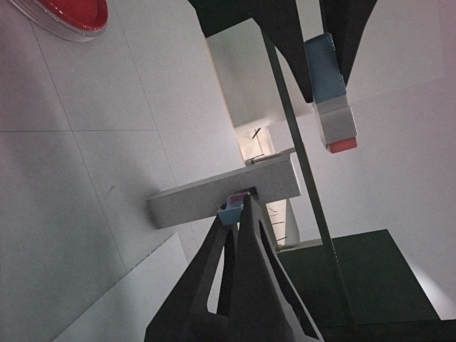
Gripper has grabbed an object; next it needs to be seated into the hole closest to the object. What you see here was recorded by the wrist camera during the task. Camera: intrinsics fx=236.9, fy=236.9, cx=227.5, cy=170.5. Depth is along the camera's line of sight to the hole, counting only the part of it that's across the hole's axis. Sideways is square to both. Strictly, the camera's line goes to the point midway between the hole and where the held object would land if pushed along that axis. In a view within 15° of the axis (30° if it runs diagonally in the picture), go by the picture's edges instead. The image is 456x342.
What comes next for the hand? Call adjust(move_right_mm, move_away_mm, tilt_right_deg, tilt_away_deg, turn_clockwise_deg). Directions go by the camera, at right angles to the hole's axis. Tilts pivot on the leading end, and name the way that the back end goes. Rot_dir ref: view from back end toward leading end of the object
adjust(1.7, -0.1, -1, -5, 0)
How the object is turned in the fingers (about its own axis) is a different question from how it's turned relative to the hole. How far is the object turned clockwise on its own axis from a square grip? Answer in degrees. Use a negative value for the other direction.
1
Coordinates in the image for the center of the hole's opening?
[246, 195]
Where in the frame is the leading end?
[241, 199]
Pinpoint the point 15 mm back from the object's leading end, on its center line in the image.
[235, 210]
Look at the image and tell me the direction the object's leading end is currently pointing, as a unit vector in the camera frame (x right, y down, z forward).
[0.28, -0.30, 0.91]
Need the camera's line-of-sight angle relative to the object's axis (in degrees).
28
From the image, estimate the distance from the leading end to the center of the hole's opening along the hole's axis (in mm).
11
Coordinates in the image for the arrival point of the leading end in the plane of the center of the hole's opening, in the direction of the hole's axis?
[244, 194]
